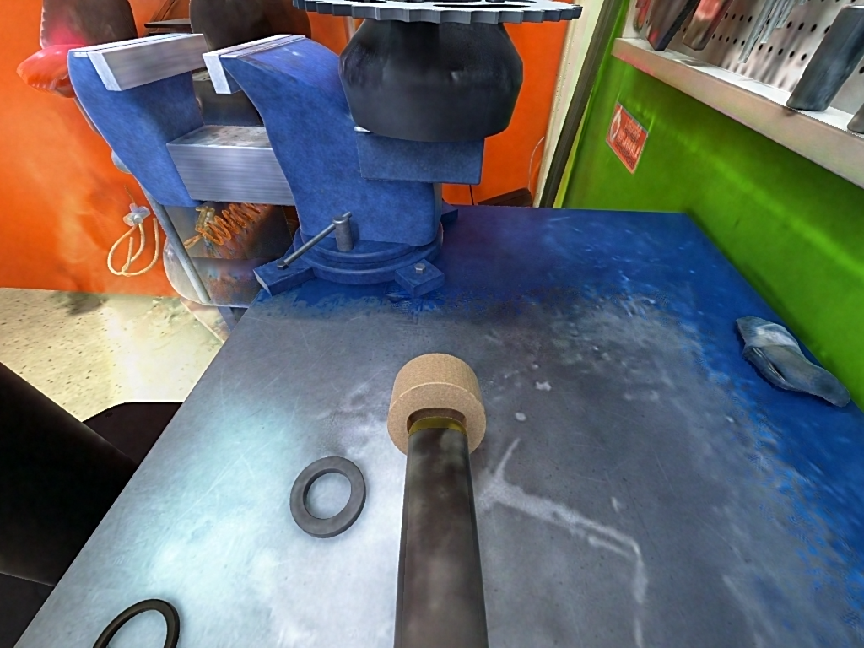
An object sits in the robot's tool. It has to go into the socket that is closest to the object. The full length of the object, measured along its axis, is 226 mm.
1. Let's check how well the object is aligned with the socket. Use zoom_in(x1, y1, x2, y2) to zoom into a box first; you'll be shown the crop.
zoom_in(210, 288, 570, 648)
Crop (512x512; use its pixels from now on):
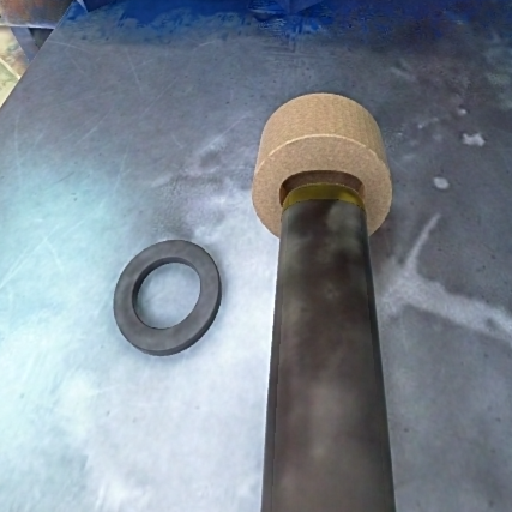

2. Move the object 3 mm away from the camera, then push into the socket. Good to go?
No. That move goes the wrong way. Shift the object 3 mm toward the camera. Then slide it straight in.
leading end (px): [323, 202]
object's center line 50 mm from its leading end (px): [326, 320]
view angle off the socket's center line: 37.9°
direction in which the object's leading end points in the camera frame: [0.00, -0.38, 0.93]
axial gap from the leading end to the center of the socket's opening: 0 mm
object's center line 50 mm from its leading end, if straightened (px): [325, 319]
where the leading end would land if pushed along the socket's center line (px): [323, 202]
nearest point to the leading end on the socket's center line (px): [322, 196]
